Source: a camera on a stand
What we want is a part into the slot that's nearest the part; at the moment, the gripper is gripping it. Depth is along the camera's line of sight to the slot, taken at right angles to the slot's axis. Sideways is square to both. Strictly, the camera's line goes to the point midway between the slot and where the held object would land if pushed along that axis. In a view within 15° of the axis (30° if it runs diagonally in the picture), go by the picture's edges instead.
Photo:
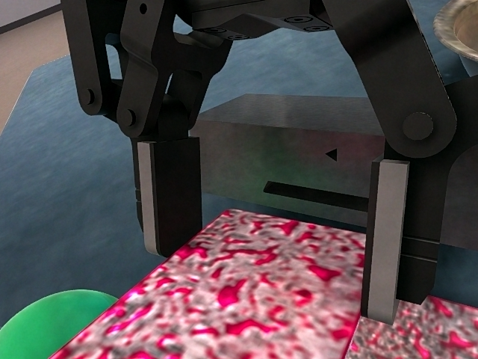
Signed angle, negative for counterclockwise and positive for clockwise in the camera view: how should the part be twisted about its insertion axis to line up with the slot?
2°
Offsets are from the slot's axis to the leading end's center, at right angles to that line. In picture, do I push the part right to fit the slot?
Yes
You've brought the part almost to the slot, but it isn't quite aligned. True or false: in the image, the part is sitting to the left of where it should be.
True
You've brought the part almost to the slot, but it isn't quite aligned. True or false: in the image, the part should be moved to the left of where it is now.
False
